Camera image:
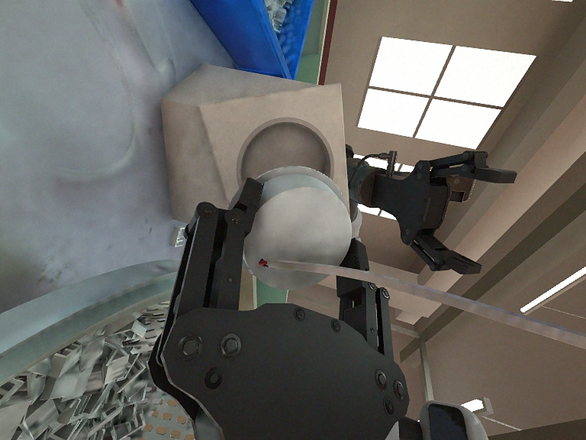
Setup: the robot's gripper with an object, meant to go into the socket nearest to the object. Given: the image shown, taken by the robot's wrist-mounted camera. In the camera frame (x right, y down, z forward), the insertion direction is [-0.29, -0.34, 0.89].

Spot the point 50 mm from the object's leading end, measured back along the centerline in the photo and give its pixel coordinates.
(324, 276)
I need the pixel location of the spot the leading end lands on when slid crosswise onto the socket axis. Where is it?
(315, 188)
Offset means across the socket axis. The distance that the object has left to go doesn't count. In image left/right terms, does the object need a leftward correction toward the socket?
No
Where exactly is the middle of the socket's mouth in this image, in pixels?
(288, 172)
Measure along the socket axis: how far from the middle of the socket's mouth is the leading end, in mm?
Unclear at this size: roughly 42 to 61 mm. A closer look would help.
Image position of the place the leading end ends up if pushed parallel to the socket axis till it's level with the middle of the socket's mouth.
(271, 202)
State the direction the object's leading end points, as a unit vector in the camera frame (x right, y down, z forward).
[-0.28, -0.35, 0.89]
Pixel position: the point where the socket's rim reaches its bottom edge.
(288, 216)
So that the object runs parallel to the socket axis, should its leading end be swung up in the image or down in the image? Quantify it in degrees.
Down, 1°
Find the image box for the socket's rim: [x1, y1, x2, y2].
[240, 122, 330, 216]
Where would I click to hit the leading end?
(290, 228)
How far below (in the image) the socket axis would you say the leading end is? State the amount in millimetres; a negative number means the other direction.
23.5
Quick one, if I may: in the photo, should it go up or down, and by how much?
Up, 23.5 mm
